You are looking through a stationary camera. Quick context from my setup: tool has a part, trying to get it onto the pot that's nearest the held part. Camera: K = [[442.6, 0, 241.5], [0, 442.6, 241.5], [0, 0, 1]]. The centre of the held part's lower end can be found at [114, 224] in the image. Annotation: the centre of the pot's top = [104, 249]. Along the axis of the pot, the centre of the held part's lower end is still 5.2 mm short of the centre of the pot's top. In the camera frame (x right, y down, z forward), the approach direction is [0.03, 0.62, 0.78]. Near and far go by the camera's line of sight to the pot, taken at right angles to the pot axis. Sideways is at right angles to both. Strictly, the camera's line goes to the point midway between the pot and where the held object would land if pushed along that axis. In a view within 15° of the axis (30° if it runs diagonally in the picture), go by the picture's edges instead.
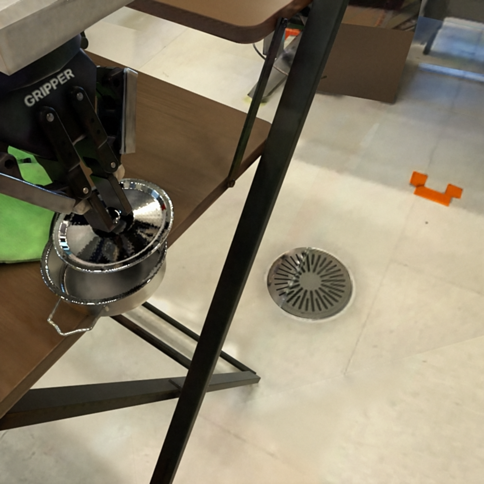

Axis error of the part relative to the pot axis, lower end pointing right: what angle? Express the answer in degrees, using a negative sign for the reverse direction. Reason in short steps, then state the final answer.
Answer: Lower end at [114, 224]
10 mm back along its center line: [110, 216]
If it were straight, that would be at [111, 215]
The difference has a component of 1.0 px left
At about 1.29 px/mm, that's 1.0 / 1.29 = 0.8 mm
Its rear end leans asin(0.8 / 10) = 5° that way, so its lower end points right
Final answer: 5
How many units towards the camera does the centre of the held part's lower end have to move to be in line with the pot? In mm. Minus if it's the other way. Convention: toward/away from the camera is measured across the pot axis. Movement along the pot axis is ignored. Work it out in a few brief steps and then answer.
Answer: Lower end at [114, 224], pot at [104, 249]
Gap along the axis ≈ 5.2 mm
Pushed straight on, it lands at [116, 228]
Its miss has a component of 16.2 px farther from the camera
Scale that way ≈ 0.92 px/mm
Offset = 16.2 / 0.92 = 17.6 mm
Final answer: 17.6
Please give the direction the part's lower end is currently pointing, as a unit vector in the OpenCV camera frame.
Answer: [0.10, 0.60, 0.79]
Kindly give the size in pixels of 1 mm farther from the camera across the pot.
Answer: 1.0
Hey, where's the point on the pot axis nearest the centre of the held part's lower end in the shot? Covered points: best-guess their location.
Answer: [102, 245]
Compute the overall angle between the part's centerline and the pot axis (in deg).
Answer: 4 deg
